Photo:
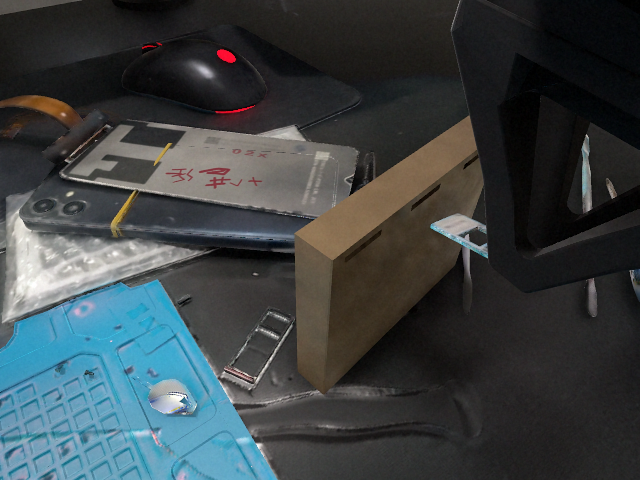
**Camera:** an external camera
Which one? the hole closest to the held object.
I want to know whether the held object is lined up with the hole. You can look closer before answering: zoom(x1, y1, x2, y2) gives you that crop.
zoom(390, 130, 510, 250)
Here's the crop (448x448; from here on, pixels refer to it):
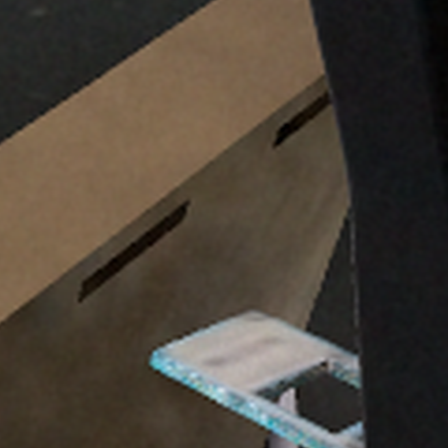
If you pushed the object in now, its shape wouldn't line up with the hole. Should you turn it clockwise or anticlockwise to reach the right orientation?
Turn it anticlockwise.
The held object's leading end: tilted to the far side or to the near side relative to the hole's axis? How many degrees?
13.6 deg to the far side
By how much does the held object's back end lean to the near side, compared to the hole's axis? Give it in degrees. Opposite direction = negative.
13.6
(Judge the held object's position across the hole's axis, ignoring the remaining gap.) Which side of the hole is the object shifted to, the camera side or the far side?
The far side, 8 mm.
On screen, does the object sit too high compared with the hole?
No
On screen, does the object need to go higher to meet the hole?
Yes
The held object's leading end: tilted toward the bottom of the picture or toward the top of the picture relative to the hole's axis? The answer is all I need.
down
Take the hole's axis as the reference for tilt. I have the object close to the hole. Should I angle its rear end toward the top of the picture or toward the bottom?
Bottom
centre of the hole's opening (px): [135, 249]
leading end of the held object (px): [200, 333]
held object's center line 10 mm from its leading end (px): [286, 377]
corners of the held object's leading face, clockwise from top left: [146, 349], [254, 307], [251, 319], [144, 361]
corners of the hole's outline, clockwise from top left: [82, 282], [190, 197], [184, 219], [77, 304]
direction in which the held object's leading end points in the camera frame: [-0.60, -0.43, 0.68]
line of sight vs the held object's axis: 59.6 deg
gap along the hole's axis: 7 mm
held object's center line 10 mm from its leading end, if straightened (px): [293, 385]
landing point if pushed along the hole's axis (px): [139, 299]
